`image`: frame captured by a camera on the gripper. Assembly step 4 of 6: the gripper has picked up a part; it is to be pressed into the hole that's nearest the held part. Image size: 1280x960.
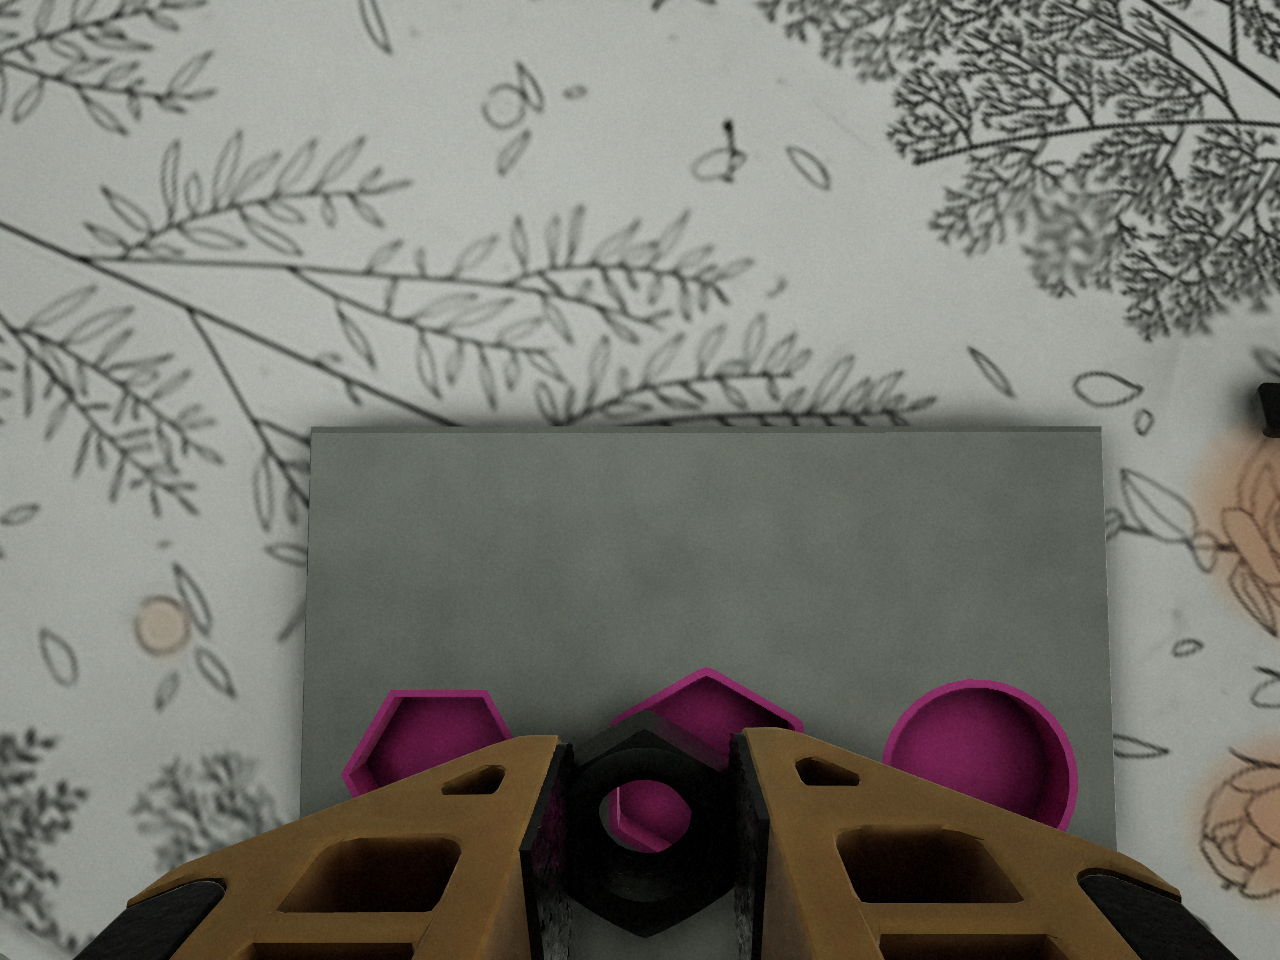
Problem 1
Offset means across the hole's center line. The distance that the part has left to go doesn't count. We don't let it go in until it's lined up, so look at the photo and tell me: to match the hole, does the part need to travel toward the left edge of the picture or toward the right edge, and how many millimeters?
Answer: Toward the right edge, 7.0 mm

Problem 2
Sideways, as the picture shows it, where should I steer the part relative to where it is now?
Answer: Further right

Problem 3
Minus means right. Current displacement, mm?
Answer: 7.0 mm

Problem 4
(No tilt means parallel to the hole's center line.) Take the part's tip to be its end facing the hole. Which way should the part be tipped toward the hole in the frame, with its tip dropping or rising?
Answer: dropping

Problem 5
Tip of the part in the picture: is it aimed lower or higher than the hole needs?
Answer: higher
